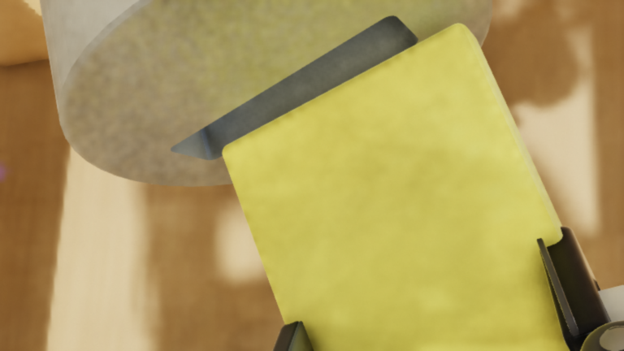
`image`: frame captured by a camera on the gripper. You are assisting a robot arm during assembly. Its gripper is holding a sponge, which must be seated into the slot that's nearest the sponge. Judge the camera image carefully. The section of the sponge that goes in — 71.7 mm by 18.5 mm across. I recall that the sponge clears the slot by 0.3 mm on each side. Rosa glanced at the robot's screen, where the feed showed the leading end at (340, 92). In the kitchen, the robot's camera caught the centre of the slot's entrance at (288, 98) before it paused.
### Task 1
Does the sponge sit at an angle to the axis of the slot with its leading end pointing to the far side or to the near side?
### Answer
near side

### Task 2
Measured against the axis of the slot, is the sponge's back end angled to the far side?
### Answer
yes

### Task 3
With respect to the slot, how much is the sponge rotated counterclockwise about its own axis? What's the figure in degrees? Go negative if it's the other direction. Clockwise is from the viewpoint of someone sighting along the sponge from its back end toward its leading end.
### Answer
-1.5

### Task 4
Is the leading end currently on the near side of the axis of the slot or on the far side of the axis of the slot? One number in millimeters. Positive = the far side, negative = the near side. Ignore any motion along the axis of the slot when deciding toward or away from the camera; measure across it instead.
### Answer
-1

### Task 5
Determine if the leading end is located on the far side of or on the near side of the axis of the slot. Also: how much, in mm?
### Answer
1 mm to the near side

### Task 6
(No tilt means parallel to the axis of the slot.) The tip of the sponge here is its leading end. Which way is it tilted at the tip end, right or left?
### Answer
left

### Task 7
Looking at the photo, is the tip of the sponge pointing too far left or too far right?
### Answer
It's pointing too far left.

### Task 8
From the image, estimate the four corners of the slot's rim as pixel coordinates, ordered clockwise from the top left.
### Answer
(166, 150), (391, 11), (421, 41), (212, 161)

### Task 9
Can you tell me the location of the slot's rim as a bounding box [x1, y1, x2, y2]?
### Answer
[166, 11, 421, 161]

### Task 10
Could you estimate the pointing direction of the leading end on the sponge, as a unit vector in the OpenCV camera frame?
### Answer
[-0.37, -0.92, 0.13]

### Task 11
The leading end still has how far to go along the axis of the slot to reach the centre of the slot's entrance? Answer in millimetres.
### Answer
4 mm

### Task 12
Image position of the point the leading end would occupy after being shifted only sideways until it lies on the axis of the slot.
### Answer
(292, 110)

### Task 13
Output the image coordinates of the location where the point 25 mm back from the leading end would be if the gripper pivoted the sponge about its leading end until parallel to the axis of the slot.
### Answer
(371, 178)

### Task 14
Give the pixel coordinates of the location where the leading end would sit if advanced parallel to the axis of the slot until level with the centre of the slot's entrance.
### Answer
(335, 80)
